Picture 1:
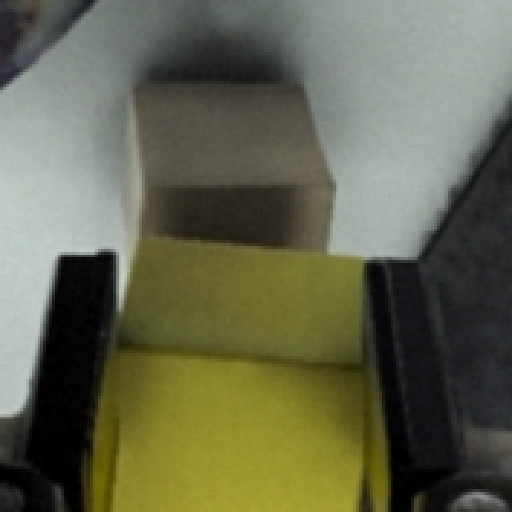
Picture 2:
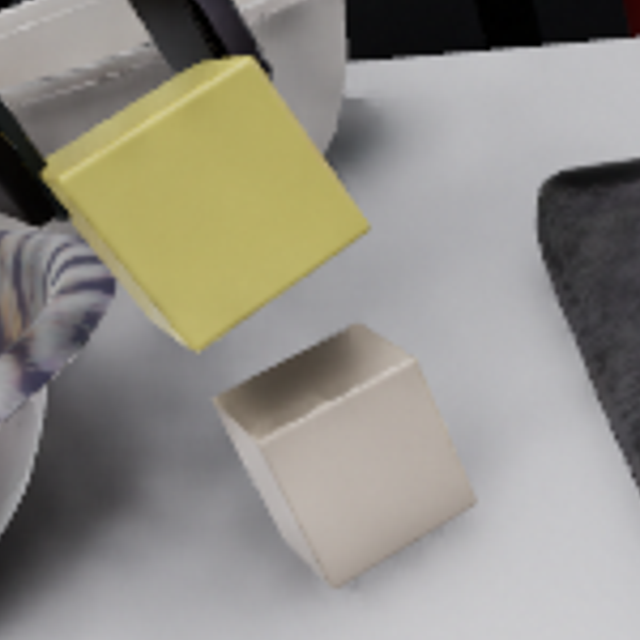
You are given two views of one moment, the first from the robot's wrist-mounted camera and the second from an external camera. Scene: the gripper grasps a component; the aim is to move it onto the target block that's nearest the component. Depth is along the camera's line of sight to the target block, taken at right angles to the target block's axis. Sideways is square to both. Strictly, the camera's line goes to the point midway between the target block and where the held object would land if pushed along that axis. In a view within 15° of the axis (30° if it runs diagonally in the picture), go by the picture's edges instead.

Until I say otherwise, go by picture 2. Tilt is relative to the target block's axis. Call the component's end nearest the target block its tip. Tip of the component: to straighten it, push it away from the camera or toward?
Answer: Away

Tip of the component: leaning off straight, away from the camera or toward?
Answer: Toward

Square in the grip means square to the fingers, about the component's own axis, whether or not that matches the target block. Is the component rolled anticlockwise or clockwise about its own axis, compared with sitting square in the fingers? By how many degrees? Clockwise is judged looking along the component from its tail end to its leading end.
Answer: 6° clockwise

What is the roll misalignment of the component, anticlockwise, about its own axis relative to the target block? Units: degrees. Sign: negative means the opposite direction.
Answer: -1

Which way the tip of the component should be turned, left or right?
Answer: It should be turned to the left.

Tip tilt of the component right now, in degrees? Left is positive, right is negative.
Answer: -11°

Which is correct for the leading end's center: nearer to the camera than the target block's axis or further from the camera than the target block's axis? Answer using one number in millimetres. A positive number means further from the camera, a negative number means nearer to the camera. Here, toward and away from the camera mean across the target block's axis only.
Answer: -2.2
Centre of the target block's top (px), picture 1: [234, 253]
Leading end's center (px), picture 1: [240, 347]
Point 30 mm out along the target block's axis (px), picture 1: [270, 395]
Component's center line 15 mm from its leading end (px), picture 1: [240, 410]
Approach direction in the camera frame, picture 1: [-0.13, -0.37, 0.92]
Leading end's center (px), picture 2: [259, 279]
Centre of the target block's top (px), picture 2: [311, 376]
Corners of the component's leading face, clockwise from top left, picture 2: [153, 325], [313, 214], [375, 229], [196, 356]
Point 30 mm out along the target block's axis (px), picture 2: [235, 198]
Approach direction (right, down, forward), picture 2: [0.26, 0.85, 0.47]
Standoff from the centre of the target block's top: 18.3 mm
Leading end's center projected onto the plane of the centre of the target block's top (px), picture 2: [305, 385]
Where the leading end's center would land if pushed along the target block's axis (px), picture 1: [220, 264]

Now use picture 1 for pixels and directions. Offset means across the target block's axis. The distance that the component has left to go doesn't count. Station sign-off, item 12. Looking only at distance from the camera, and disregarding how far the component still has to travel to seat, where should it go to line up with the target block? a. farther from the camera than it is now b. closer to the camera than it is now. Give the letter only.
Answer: b

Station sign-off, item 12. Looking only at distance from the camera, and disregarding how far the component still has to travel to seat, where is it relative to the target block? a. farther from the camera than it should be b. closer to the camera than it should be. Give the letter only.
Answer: a
